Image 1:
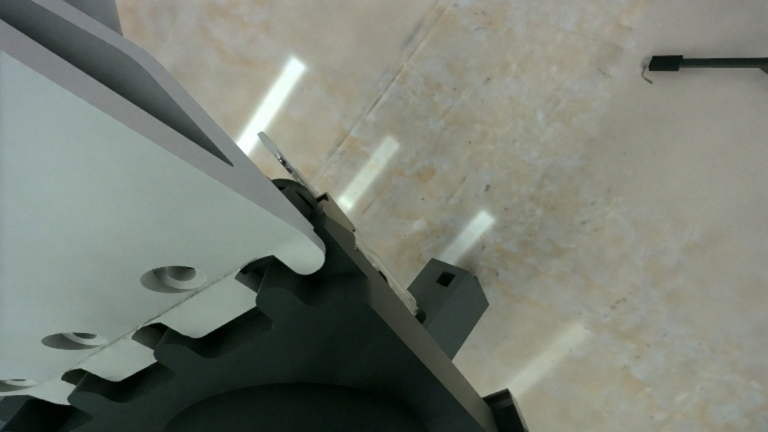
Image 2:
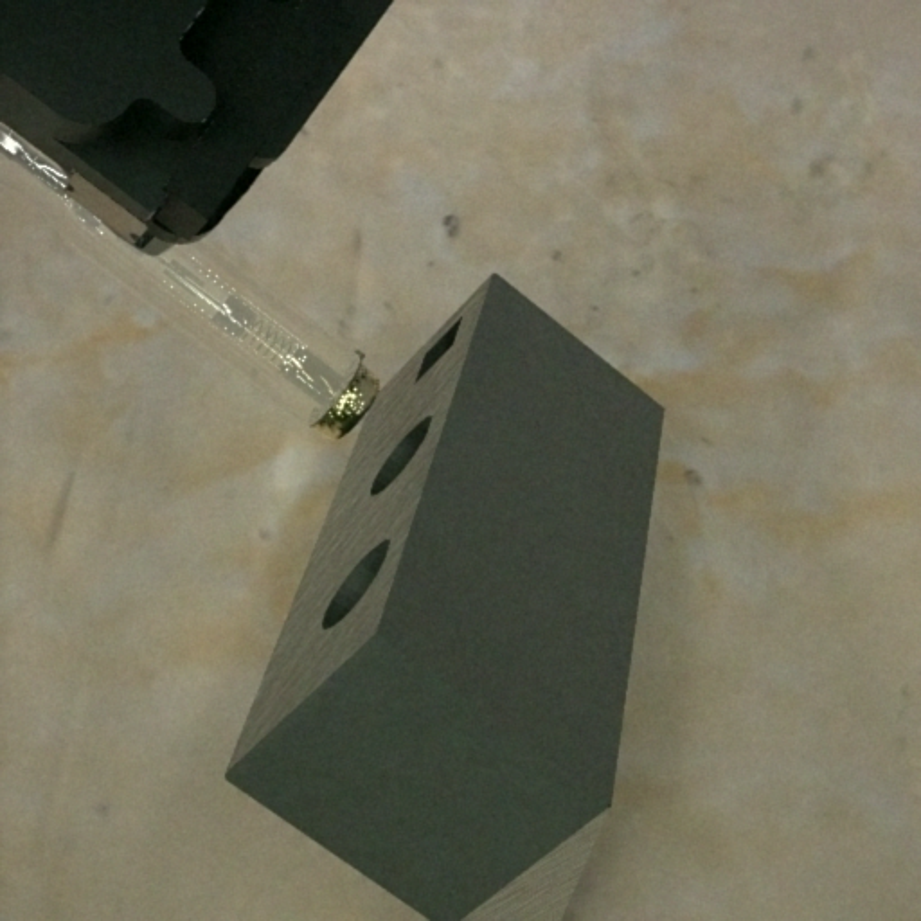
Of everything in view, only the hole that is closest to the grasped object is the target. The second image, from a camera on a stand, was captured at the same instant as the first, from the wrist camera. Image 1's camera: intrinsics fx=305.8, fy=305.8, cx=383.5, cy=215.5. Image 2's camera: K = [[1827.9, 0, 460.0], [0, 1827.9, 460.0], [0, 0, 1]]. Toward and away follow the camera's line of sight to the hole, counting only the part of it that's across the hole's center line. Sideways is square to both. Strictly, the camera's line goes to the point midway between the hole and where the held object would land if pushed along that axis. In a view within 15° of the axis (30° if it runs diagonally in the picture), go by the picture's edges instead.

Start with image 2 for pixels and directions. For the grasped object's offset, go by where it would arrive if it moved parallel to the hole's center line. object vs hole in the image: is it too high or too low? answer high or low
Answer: high
